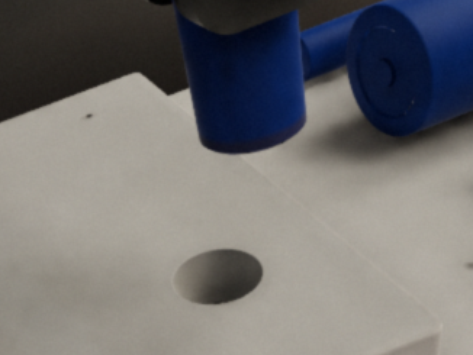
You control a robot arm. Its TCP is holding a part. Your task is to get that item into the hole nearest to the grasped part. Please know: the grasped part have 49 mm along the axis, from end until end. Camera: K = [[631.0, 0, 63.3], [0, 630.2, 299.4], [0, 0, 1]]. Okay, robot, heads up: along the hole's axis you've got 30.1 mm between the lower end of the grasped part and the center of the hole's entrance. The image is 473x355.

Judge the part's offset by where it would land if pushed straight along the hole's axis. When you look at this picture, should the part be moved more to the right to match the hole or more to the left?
left
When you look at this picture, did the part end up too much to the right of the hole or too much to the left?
right
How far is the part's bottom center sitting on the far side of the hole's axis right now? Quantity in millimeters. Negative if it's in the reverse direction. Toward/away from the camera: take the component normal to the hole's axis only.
-3
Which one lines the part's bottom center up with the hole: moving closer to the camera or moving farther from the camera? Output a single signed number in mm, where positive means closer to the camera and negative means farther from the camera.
-3
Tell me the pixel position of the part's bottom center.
(251, 129)
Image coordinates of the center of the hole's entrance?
(216, 275)
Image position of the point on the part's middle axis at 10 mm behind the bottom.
(243, 68)
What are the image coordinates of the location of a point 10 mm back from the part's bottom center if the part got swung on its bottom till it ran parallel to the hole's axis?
(245, 67)
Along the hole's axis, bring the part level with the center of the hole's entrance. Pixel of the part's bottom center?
(267, 278)
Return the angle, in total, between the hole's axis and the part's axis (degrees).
2
